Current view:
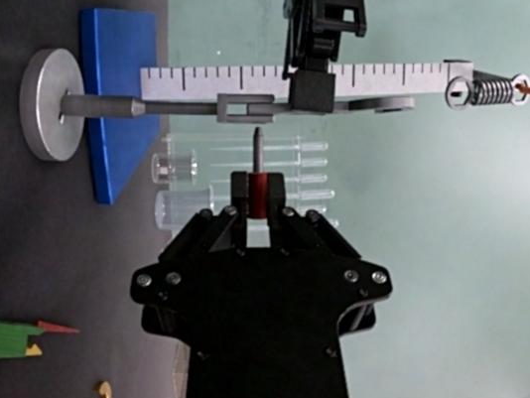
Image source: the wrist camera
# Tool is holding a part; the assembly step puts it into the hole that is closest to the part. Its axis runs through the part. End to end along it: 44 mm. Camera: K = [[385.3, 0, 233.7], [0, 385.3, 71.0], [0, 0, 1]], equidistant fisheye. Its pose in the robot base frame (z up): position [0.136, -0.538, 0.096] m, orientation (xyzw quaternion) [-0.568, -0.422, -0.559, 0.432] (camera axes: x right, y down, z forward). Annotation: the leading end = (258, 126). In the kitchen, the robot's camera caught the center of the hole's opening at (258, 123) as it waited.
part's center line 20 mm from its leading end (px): (257, 168)
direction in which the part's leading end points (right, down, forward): [0.01, -0.98, 0.19]
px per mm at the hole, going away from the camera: 0.1
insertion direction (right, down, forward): [0.01, -0.98, 0.19]
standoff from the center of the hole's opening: 1 mm
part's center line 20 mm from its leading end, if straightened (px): (257, 168)
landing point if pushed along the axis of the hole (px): (258, 123)

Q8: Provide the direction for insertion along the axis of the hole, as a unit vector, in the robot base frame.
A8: [-0.89, 0.45, 0.03]

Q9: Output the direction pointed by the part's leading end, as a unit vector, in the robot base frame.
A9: [-0.89, 0.45, 0.03]

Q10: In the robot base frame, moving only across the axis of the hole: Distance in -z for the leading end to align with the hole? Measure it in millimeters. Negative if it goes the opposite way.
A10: 0
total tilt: 0°
